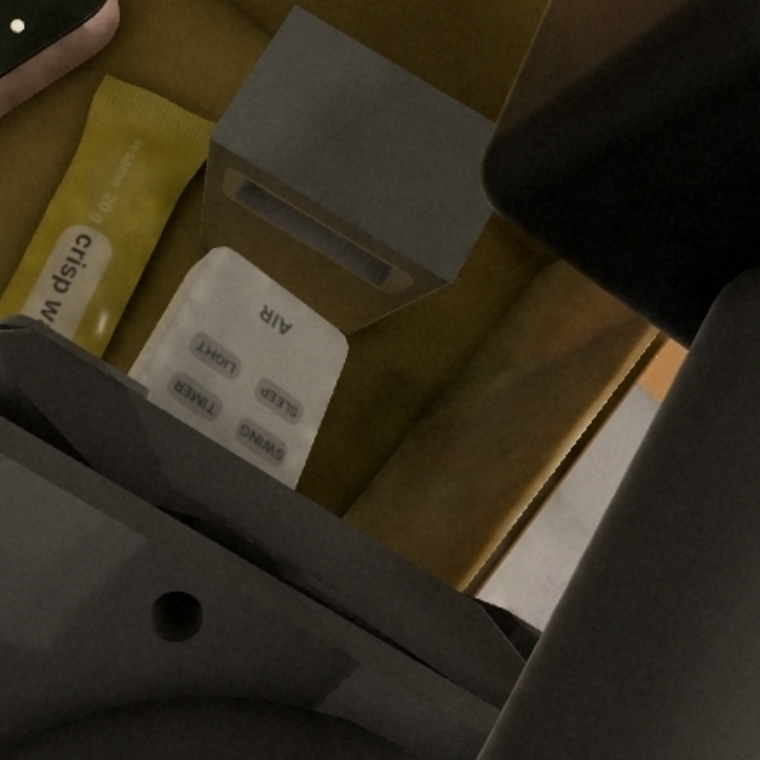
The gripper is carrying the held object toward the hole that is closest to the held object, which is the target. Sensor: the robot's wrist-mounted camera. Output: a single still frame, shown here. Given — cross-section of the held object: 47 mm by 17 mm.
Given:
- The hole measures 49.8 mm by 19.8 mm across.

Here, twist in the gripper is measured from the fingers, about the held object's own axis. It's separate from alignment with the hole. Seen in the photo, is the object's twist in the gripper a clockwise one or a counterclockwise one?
It's a clockwise twist.
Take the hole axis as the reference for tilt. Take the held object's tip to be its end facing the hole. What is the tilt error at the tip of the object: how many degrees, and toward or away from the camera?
22° away from the camera
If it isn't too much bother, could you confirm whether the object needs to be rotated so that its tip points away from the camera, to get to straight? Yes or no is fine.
No
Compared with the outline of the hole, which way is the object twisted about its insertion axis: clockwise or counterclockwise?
It's twisted clockwise.
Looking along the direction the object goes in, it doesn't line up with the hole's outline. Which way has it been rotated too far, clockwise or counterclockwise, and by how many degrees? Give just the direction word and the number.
clockwise 16
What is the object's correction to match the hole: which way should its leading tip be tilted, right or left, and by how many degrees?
Right, 4 degrees
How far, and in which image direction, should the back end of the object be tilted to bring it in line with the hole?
4° to the left
